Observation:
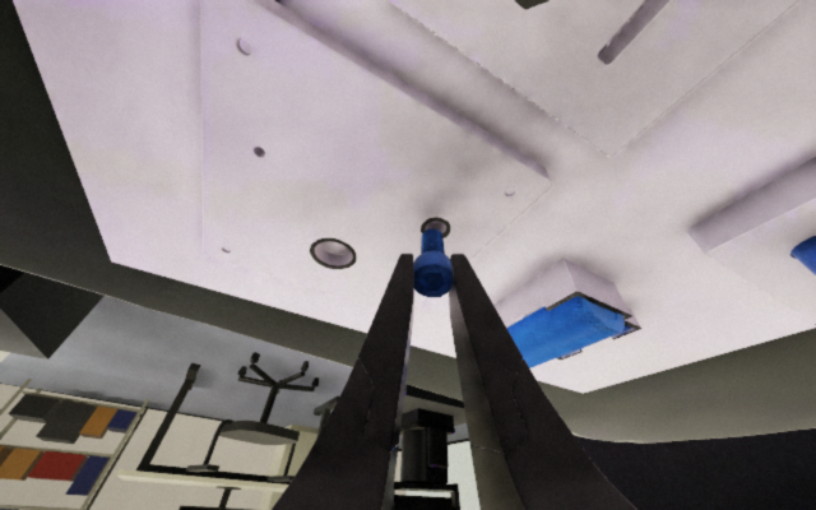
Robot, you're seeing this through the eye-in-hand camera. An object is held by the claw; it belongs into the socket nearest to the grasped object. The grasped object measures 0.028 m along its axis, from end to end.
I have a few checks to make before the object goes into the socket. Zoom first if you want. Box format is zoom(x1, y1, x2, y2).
zoom(360, 180, 500, 320)
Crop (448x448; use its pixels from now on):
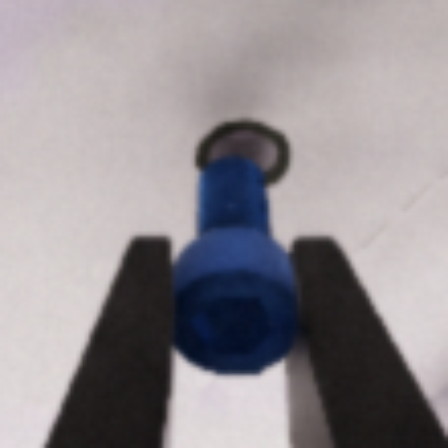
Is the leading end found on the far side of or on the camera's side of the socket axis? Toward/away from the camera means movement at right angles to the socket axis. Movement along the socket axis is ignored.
camera's side
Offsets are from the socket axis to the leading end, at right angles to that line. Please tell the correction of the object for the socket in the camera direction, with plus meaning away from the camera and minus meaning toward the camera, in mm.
+3.8 mm
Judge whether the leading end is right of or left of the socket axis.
left
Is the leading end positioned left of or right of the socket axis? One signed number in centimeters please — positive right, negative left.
-0.14
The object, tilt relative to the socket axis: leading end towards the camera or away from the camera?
away
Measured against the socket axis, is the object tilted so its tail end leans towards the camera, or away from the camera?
towards
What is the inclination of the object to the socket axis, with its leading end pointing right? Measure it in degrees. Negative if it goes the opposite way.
0
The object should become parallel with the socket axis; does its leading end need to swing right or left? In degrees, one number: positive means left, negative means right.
0
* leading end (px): (231, 184)
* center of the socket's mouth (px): (243, 158)
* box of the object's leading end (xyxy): [197, 154, 266, 213]
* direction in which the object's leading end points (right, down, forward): [0.06, -0.53, 0.85]
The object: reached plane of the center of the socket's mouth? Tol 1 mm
no
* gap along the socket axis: 0.87 cm
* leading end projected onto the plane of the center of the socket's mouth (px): (231, 135)
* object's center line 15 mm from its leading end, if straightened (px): (233, 281)
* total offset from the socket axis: 0.41 cm
